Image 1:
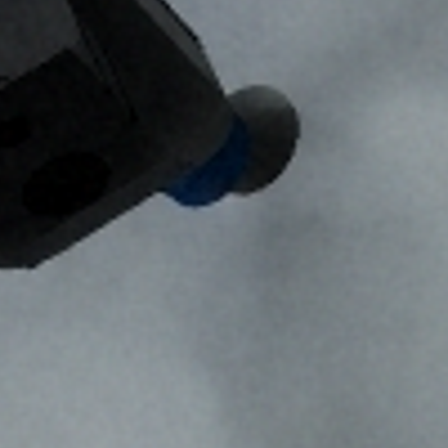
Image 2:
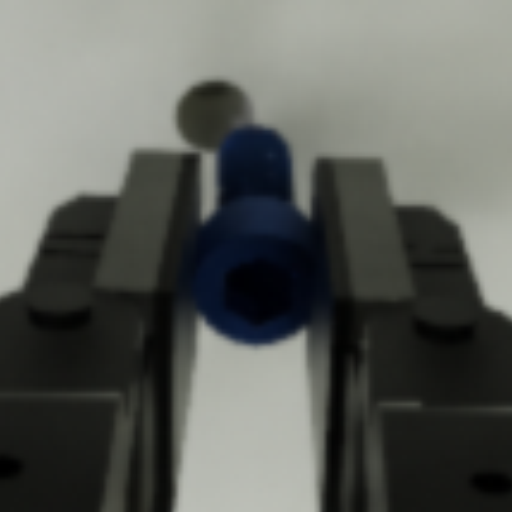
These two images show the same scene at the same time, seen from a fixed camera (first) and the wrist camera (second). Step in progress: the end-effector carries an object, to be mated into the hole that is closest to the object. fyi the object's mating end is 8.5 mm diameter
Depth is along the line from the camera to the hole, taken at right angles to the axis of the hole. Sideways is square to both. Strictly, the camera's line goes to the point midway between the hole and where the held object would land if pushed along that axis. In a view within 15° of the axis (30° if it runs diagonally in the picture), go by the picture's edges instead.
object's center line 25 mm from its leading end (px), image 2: [257, 271]
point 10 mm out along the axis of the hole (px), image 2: [219, 160]
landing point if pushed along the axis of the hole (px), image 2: [249, 127]
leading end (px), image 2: [254, 156]
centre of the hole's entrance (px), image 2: [215, 117]
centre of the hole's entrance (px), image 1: [248, 139]
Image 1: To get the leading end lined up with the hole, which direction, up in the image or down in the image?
up
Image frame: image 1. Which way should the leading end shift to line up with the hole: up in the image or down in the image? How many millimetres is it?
up, 3 mm
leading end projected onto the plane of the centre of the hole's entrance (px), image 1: [255, 186]
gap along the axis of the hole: 7 mm
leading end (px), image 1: [208, 159]
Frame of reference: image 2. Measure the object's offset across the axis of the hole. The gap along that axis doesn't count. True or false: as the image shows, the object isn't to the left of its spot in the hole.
True
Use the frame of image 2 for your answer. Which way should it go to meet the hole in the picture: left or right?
Left
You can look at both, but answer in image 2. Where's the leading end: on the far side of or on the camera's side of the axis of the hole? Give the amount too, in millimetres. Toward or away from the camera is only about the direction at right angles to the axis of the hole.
far side, 2 mm
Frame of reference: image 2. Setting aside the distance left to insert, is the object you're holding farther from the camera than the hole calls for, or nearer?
Farther
